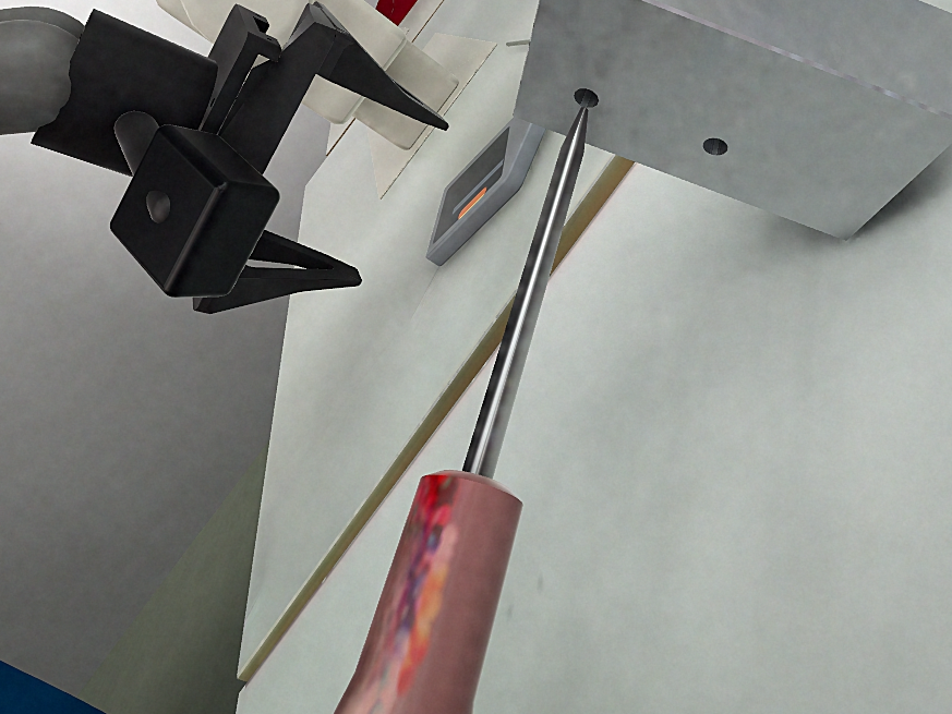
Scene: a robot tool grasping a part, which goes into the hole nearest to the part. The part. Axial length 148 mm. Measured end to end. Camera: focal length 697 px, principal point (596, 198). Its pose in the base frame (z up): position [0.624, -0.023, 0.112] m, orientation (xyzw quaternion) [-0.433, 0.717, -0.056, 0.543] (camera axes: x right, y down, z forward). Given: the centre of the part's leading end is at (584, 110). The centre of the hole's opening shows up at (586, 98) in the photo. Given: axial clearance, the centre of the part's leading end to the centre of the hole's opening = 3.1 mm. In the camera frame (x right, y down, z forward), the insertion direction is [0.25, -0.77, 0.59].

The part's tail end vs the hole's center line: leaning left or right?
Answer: right
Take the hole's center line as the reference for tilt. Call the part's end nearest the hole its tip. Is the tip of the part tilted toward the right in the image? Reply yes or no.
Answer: no
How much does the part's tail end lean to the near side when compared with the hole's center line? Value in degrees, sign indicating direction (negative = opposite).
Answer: -1
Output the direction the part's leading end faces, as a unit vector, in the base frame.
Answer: [0.91, -0.41, 0.06]
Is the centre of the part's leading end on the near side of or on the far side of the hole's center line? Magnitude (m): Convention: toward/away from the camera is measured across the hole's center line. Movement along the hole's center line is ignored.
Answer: far side, 0.0004 m
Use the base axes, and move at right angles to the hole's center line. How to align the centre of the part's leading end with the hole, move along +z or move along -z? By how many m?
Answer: +z, 0.0006 m
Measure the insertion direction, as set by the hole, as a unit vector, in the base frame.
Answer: [0.91, -0.42, 0.00]
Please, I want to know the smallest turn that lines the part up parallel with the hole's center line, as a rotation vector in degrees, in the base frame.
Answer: [1, 3, -1]
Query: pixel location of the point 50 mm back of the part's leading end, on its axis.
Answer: (520, 327)
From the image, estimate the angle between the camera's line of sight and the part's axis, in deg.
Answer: 48 degrees
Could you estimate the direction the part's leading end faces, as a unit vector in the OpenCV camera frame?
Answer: [0.20, -0.79, 0.57]
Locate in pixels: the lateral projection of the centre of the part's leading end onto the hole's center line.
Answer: (582, 108)
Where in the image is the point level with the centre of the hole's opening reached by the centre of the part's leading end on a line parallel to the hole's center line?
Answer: (587, 100)
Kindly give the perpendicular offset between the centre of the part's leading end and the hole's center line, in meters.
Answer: 0.0006 m
